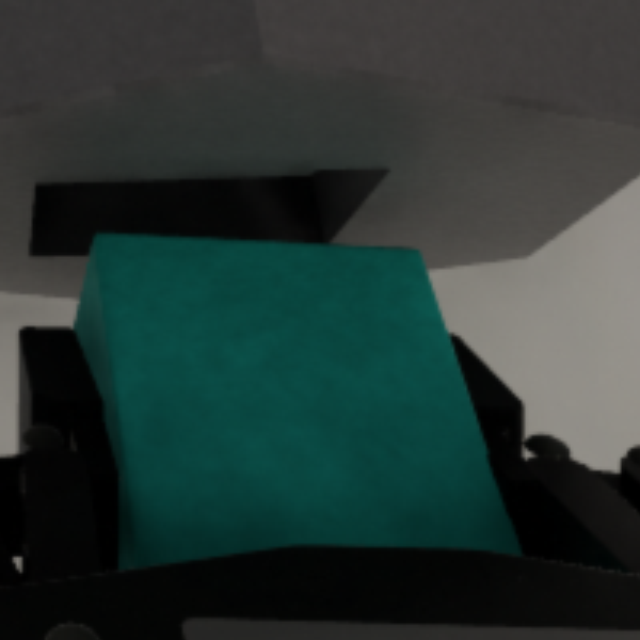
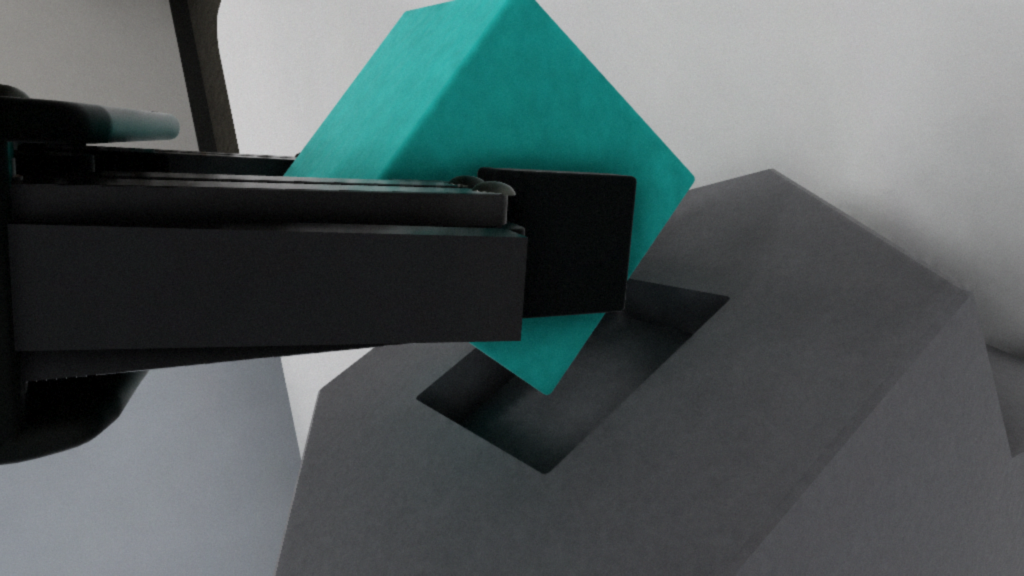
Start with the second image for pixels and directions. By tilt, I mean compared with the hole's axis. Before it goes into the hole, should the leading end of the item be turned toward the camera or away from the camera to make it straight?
toward

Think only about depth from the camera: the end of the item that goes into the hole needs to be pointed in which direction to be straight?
Toward the camera

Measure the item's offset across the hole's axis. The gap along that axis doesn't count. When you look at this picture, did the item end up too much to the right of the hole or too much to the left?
right

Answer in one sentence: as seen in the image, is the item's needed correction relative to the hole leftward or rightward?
Its needed correction is leftward.

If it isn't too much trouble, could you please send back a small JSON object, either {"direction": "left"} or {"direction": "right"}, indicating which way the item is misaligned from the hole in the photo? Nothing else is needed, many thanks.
{"direction": "right"}

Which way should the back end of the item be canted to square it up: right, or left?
It should be canted right.

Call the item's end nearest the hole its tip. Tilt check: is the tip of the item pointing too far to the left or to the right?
right

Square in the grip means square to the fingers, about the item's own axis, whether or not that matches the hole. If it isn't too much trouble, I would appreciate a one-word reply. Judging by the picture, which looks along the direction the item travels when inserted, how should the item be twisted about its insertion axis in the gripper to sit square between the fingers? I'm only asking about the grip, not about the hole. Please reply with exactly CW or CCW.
CCW

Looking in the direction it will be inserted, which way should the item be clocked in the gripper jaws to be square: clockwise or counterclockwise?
Counterclockwise

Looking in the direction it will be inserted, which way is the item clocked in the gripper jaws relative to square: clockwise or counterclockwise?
Clockwise

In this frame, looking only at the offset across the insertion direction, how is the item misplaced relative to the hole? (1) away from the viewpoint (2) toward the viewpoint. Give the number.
1

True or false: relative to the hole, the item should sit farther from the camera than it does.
False

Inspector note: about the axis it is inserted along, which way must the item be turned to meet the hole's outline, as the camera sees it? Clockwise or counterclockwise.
counterclockwise
